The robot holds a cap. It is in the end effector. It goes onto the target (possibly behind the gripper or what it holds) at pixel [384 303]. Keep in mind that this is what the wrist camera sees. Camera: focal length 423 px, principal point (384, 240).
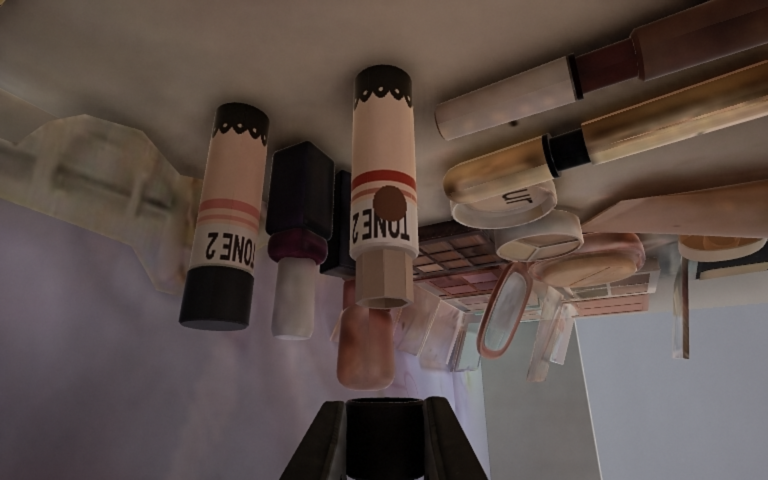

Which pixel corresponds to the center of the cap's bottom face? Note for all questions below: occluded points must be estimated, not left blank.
(385, 399)
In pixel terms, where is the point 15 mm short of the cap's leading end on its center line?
(385, 467)
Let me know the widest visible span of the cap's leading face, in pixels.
80 px
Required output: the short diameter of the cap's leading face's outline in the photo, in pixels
6 px
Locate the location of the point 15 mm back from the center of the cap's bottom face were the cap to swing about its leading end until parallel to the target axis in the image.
(385, 468)
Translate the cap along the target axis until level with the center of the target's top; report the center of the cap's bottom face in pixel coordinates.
(384, 304)
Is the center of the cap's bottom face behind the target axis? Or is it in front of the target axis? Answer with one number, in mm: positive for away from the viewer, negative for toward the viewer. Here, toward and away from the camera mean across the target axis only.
1.5
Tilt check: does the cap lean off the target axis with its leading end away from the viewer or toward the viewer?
Toward
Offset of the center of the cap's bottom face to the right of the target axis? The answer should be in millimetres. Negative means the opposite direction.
0.0
